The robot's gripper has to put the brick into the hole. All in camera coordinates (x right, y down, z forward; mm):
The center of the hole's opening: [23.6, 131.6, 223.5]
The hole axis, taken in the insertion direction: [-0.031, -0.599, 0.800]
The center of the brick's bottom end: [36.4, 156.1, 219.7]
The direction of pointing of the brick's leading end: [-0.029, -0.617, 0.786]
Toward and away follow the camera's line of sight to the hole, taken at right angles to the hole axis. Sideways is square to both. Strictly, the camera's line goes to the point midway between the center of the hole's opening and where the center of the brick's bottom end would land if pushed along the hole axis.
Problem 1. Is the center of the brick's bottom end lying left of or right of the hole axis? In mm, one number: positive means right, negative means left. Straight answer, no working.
10
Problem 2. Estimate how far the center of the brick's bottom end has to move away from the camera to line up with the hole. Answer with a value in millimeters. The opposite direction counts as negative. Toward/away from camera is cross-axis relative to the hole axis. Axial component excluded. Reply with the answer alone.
-19
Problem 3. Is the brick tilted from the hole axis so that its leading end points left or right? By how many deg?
0.3 degrees right
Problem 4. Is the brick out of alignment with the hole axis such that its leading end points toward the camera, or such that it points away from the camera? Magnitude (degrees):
1.3 degrees toward
